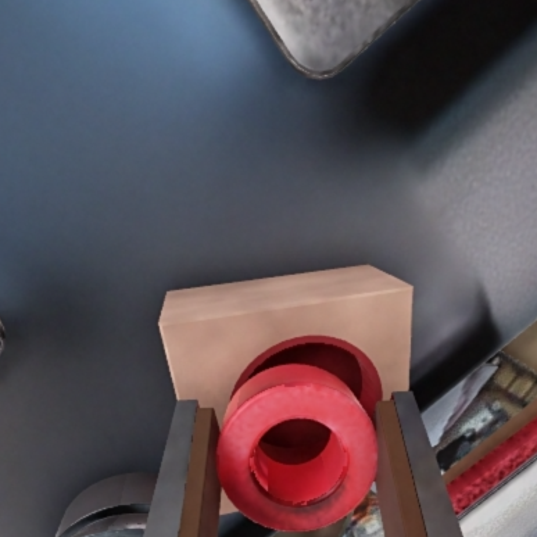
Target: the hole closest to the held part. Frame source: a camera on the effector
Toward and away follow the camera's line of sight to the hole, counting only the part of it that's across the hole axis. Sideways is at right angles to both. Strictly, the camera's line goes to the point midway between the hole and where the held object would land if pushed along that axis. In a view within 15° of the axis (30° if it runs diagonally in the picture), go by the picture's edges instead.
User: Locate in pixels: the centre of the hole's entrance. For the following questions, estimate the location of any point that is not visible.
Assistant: (308,410)
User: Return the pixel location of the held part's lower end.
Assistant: (293,430)
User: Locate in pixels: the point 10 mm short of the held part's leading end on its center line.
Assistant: (297,450)
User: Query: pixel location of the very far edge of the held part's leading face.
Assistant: (317,487)
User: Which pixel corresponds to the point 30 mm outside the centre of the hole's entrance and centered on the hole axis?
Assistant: (348,493)
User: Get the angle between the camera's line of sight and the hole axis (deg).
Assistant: 33
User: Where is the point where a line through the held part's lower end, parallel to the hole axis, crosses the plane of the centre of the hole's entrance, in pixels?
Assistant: (287,414)
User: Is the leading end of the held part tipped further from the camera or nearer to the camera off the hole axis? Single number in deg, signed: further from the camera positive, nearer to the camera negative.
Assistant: 12
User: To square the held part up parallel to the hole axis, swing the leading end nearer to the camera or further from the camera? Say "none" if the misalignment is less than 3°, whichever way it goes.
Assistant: Nearer
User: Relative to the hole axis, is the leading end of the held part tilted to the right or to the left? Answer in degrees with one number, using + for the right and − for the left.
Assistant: 4
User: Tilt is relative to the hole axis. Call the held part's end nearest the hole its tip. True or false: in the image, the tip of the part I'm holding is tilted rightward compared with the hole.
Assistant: True
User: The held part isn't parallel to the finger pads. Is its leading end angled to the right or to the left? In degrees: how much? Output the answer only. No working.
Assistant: 3° left
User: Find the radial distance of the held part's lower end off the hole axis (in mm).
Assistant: 5.1
